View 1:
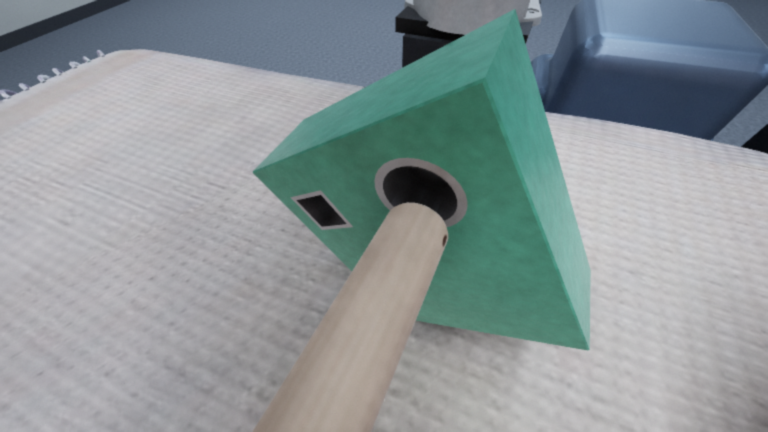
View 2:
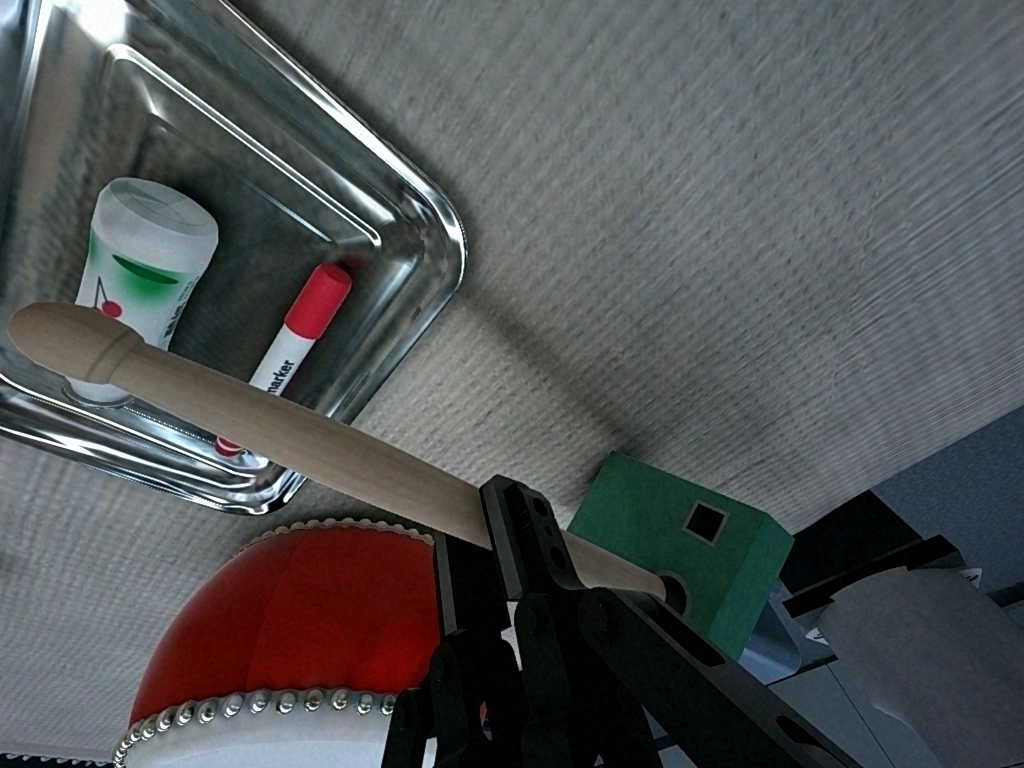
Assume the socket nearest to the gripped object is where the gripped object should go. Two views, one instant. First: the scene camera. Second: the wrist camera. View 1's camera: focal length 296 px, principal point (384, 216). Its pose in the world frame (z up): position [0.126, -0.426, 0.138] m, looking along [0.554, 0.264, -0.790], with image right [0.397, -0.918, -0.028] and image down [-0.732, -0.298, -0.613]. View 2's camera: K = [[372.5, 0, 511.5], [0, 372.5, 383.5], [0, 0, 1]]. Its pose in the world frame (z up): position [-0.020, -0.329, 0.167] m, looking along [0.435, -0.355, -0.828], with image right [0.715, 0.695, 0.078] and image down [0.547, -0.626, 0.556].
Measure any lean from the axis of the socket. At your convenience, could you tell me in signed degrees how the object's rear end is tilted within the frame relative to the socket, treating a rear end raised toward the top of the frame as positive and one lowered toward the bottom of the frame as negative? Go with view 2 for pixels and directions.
-3°
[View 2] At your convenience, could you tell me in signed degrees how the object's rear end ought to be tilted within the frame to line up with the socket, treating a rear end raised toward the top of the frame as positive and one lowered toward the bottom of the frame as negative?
+3°
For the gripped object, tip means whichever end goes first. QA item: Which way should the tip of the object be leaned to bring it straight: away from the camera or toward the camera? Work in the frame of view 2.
The tip should be leaned 5° toward the camera.
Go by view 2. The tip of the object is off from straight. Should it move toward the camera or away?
toward
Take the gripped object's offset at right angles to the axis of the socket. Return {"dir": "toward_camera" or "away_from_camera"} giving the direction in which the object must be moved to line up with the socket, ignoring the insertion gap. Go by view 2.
{"dir": "toward_camera"}
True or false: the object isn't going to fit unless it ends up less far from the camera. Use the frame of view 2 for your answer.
True
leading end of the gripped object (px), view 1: (419, 223)
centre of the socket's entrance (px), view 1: (418, 196)
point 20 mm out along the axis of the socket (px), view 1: (391, 254)
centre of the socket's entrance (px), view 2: (665, 598)
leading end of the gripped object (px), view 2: (651, 592)
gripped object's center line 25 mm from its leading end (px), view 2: (625, 581)
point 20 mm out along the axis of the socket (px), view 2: (643, 586)
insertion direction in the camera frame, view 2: [0.72, 0.55, 0.43]
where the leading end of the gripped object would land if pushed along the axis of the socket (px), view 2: (659, 596)
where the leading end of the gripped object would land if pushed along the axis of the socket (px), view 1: (427, 204)
